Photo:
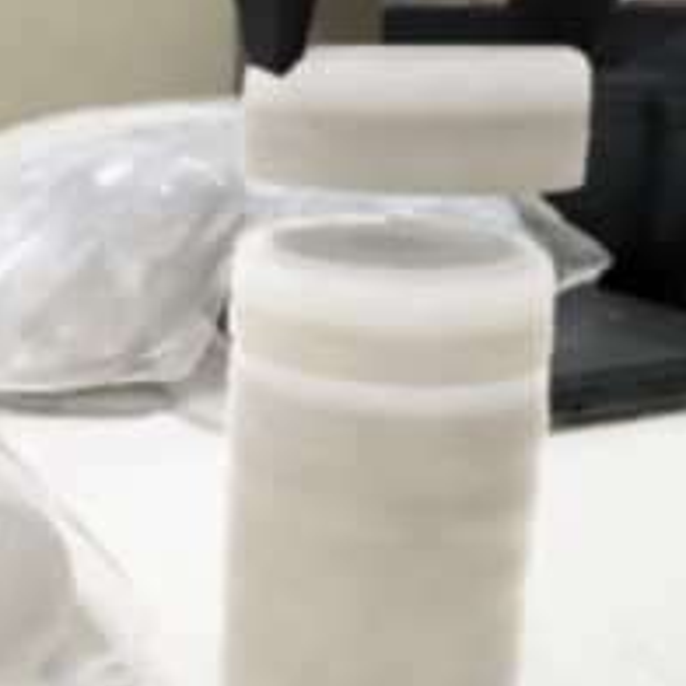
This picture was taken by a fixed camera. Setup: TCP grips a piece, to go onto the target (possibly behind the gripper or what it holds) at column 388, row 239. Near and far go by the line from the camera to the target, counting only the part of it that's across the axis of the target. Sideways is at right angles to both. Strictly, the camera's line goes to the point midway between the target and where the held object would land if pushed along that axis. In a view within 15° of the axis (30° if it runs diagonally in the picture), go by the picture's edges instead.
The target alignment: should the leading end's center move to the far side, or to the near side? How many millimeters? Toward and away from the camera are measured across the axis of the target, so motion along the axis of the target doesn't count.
Hard to tell from this view: probably between 3.0 mm to the near side and 10.0 mm to the far side. A closer look or another angle would help.
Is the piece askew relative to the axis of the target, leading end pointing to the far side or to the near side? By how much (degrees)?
2.6 degrees to the near side
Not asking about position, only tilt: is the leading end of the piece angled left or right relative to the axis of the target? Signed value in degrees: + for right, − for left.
-0.2
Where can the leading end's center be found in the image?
(401, 174)
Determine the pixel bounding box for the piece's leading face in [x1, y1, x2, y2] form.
[238, 157, 582, 196]
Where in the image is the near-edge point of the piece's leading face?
(401, 195)
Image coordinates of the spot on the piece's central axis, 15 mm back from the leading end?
(408, 83)
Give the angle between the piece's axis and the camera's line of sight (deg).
83.5
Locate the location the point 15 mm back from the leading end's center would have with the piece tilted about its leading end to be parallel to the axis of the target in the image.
(407, 84)
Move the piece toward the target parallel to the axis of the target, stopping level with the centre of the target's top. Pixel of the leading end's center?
(397, 245)
